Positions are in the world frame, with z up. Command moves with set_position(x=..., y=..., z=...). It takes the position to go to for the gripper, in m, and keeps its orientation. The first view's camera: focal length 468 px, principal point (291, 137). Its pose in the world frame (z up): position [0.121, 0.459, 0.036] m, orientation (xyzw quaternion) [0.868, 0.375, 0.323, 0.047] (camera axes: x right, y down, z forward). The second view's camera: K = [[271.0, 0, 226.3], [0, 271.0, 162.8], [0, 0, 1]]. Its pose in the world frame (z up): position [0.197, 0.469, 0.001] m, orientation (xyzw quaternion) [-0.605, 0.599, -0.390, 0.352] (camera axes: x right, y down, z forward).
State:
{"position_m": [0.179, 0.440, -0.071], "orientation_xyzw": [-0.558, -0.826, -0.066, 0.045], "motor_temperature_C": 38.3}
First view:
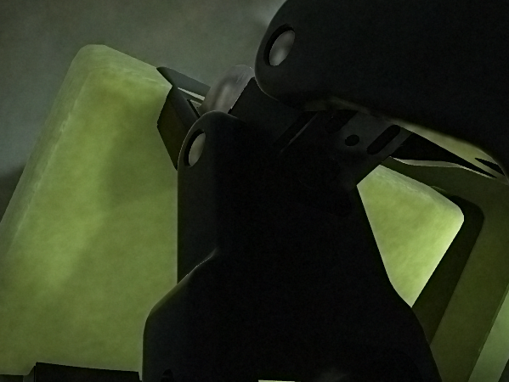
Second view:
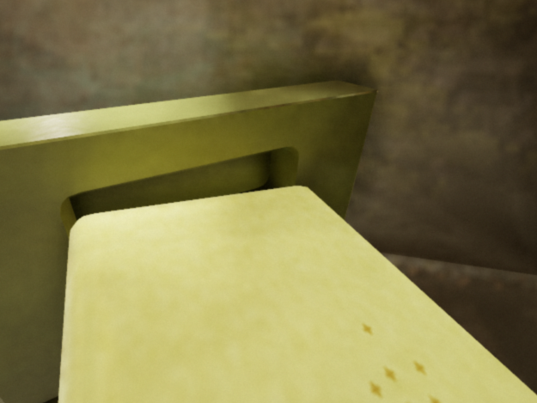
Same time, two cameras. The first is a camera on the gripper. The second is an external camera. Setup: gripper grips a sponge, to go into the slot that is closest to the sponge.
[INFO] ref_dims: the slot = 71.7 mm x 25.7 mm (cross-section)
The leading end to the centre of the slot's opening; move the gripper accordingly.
set_position(x=0.183, y=0.442, z=-0.068)
